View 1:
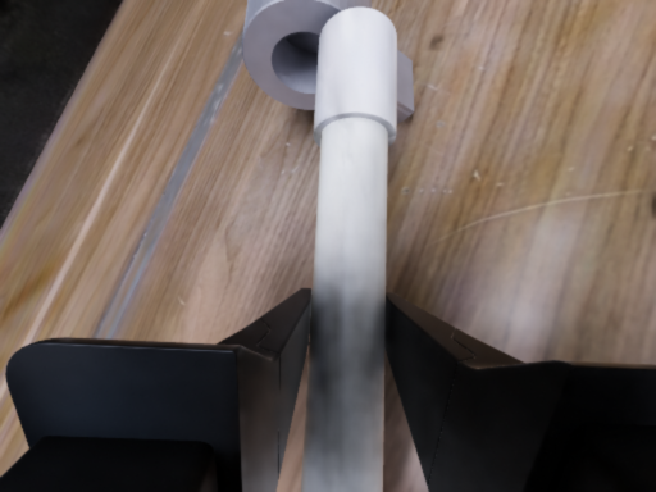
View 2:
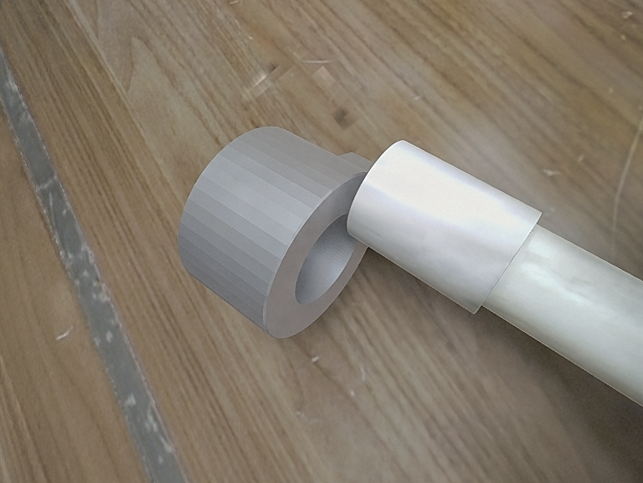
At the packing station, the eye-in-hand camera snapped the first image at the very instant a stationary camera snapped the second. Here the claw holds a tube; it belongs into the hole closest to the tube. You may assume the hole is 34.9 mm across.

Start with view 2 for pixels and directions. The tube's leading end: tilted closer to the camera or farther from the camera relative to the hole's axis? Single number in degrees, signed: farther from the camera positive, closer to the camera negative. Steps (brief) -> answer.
If it were straight, the tube would be seen about 70° from end-on
It's seen about 73° from end-on
Its back end leans 73 - 70 = 3° farther from the camera, so its leading end points closer to the camera
=> -3
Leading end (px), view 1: (357, 45)
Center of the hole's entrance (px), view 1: (307, 66)
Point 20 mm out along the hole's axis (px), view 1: (304, 100)
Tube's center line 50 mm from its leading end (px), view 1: (353, 151)
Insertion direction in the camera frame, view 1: [0.04, -0.97, 0.24]
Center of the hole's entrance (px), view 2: (329, 259)
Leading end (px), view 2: (377, 189)
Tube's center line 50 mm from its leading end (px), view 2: (527, 276)
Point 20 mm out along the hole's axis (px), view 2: (379, 291)
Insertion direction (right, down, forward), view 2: [-0.78, -0.48, 0.39]
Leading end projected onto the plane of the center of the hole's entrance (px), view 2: (367, 183)
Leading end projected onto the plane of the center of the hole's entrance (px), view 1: (357, 38)
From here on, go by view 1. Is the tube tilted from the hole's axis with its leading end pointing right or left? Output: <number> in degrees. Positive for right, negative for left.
0
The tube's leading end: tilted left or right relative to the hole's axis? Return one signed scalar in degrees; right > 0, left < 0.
0
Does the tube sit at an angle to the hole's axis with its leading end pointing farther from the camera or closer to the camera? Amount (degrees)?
Closer, 4°
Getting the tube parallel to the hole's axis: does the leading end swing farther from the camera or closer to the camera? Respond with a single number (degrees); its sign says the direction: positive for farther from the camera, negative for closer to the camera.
4
